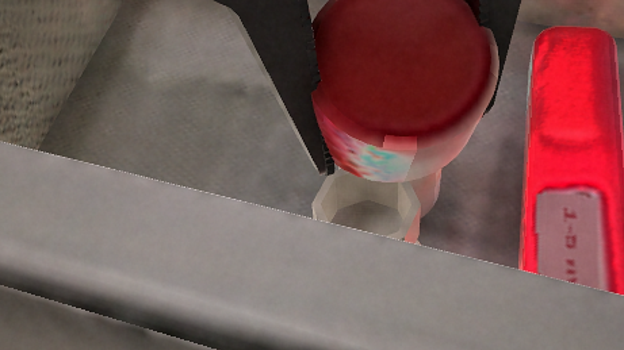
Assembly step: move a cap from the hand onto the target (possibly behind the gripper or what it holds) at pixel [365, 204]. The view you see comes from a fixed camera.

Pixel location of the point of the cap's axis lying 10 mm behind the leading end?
(398, 66)
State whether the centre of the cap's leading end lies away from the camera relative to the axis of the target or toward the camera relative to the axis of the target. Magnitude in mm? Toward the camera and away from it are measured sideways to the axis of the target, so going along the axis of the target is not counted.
toward, 6.5 mm
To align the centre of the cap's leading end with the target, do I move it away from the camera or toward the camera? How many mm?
away, 6.5 mm
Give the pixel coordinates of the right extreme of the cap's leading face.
(477, 101)
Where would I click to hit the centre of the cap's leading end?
(388, 101)
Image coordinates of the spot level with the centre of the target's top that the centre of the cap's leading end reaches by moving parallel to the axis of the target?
(387, 237)
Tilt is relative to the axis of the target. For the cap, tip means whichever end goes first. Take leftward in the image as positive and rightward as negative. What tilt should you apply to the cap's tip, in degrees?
-6°
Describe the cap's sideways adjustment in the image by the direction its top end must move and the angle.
Left, 6°
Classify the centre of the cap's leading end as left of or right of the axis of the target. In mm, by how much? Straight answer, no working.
right, 3.6 mm
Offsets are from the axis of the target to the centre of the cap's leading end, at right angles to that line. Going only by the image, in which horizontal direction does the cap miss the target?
Rightward
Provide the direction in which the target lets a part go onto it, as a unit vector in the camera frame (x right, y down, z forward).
[0.13, 0.51, 0.85]
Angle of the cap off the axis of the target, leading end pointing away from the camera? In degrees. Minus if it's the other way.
+15
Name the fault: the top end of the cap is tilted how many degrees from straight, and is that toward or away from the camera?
15 degrees toward the camera
